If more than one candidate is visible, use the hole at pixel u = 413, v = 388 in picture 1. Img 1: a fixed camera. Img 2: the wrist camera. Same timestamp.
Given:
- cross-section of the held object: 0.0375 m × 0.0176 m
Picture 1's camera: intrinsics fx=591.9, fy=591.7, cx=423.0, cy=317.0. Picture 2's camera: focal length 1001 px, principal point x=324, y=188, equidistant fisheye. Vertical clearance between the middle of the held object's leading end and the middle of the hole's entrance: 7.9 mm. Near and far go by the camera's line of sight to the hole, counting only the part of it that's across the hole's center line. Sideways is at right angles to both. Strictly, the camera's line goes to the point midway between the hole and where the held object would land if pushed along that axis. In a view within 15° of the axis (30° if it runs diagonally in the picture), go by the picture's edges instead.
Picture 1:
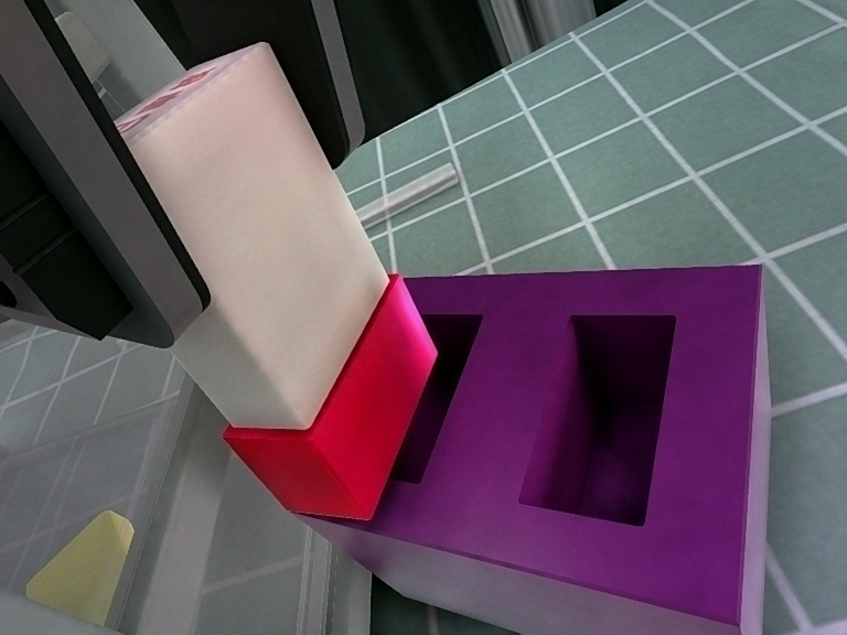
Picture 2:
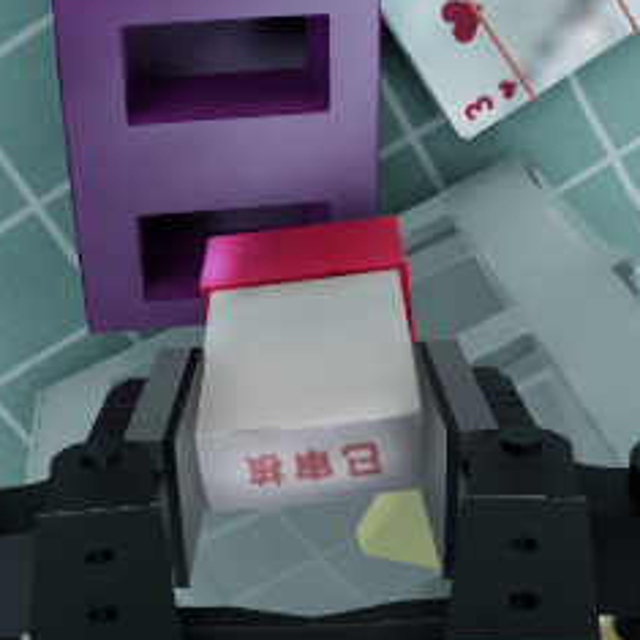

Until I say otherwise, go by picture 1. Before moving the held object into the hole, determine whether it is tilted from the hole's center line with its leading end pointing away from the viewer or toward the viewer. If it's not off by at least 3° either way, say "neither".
Toward
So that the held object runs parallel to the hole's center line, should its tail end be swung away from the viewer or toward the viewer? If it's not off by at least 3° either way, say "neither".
Toward
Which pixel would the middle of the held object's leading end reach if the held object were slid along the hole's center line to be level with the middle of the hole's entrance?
x=387, y=447
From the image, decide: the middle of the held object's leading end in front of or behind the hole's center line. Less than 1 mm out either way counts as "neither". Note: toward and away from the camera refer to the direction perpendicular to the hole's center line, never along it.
In front
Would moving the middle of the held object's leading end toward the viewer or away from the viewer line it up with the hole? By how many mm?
Away, 7.6 mm
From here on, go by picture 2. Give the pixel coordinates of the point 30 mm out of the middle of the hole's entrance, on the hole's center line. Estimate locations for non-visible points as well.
x=251, y=327
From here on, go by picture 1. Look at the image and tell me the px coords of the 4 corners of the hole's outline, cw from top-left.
x=408, y=314, x=484, y=314, x=419, y=484, x=336, y=468
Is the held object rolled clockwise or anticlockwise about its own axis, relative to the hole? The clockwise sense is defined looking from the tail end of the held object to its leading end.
Anticlockwise
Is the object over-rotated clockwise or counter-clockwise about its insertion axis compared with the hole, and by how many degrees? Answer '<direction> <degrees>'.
counter-clockwise 7
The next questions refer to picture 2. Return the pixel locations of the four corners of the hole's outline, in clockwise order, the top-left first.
x=135, y=216, x=330, y=200, x=331, y=286, x=143, y=302
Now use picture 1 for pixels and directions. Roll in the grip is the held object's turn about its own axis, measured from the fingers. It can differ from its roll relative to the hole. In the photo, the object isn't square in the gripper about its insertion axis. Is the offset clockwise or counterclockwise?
Counterclockwise
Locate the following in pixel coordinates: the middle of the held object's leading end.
x=368, y=426
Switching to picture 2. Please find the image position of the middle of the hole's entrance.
x=235, y=252
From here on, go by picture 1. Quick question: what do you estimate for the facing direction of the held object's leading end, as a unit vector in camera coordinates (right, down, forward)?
[0.35, 0.74, 0.58]
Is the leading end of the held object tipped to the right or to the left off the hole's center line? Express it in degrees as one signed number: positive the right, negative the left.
-7
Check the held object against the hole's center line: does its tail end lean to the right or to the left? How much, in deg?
Right, 7°
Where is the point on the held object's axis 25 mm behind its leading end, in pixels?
x=306, y=329
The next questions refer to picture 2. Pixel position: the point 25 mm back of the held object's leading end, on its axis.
x=309, y=328
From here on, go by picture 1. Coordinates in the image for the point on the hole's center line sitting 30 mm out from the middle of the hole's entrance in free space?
x=339, y=293
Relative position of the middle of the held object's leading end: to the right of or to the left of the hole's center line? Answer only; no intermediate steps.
Left
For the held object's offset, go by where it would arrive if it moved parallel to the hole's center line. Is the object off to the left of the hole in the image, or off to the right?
It's off to the left.
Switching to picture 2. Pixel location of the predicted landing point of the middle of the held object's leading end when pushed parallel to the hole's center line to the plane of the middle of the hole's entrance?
x=301, y=247
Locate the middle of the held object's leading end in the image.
x=307, y=264
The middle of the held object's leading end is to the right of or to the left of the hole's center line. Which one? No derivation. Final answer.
Right
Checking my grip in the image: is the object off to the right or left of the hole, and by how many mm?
Right, 13.4 mm
